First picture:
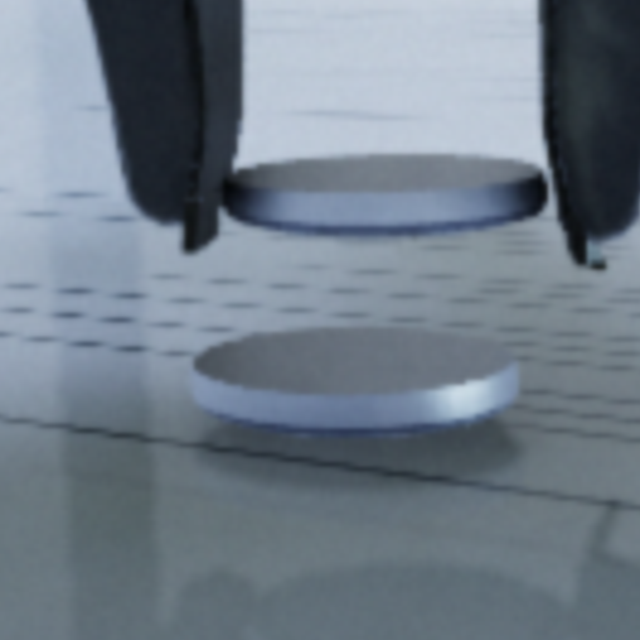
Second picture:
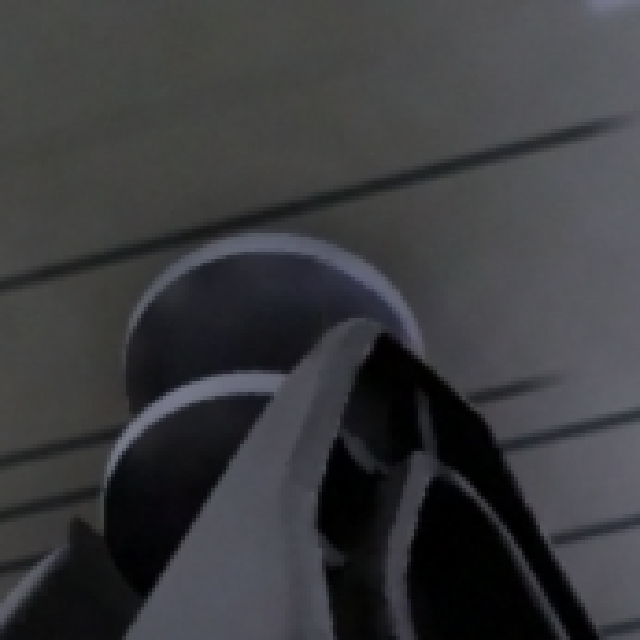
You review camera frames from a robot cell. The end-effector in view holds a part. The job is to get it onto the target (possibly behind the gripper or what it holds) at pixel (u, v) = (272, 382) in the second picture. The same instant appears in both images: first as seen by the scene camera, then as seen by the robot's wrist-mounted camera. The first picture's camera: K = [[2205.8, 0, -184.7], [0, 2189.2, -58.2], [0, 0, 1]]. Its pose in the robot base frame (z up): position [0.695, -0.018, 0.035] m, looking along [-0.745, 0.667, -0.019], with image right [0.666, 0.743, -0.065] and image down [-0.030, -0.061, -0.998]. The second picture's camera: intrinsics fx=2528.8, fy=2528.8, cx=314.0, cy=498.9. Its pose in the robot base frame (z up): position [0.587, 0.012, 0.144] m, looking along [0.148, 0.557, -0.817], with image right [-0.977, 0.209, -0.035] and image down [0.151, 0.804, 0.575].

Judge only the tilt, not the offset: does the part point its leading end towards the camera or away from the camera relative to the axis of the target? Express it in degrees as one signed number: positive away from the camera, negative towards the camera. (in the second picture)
-1
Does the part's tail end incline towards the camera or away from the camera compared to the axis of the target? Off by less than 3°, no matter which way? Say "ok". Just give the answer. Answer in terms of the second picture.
ok
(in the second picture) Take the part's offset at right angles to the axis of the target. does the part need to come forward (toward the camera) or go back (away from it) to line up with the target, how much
forward, 3.2 mm
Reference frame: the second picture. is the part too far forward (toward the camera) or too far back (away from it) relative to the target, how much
too far back, 3.2 mm
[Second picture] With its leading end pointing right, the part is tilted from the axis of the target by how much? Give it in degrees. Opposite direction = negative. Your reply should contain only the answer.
0
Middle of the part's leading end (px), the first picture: [383, 221]
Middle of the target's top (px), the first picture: [350, 357]
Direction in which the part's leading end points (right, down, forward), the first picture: [0.05, 1.00, 0.01]
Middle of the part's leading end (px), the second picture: [261, 493]
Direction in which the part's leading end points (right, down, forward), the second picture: [0.03, -0.59, 0.81]
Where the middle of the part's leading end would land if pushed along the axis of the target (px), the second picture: [267, 422]
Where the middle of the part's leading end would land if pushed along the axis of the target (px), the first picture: [391, 350]
